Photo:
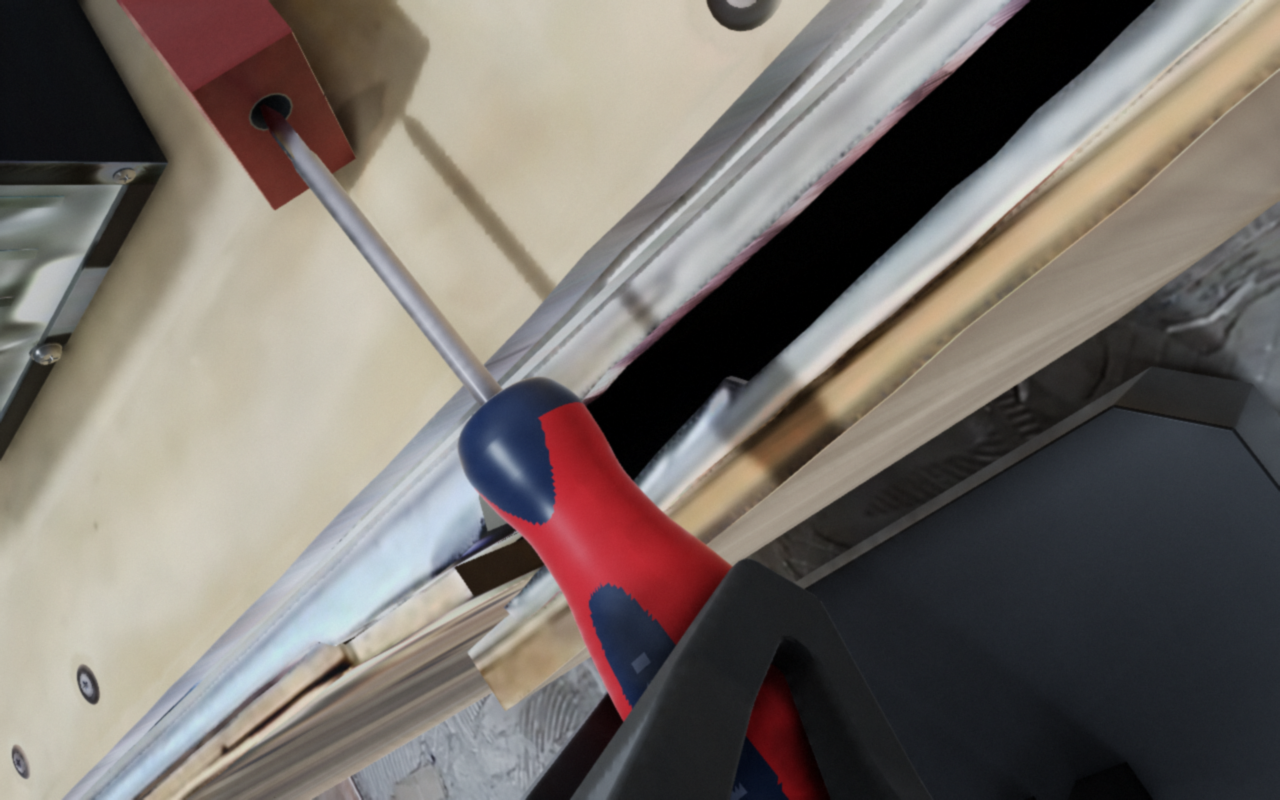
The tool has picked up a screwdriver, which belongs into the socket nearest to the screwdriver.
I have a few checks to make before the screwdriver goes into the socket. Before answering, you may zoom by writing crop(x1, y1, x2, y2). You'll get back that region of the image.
crop(180, 30, 340, 190)
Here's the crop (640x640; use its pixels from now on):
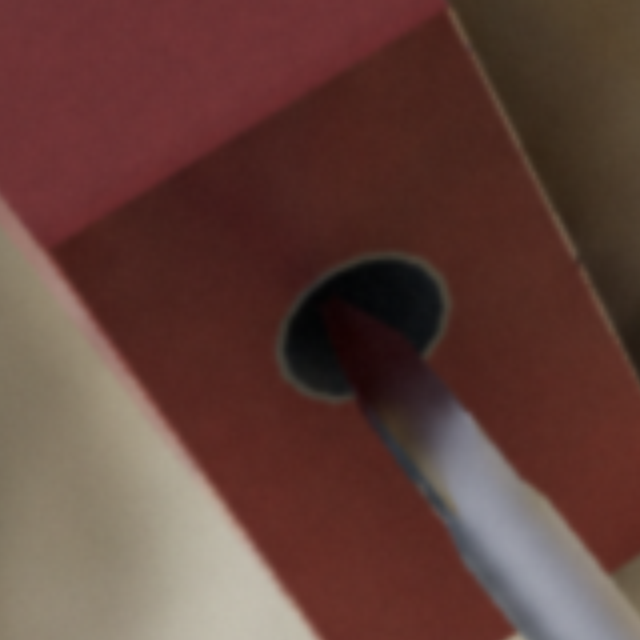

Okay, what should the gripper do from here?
Move the screwdriver 3.6 mm farther from the camera. Then guide it straight in.

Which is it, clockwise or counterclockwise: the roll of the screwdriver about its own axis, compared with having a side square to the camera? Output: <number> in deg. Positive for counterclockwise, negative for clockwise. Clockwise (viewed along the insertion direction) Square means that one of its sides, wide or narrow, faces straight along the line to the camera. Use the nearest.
-10.3
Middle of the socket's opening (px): (364, 327)
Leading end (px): (327, 305)
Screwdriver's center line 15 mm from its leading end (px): (508, 533)
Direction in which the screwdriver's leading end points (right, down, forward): [-0.62, -0.74, 0.25]
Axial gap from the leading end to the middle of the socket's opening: 0.9 mm
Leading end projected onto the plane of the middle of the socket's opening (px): (317, 291)
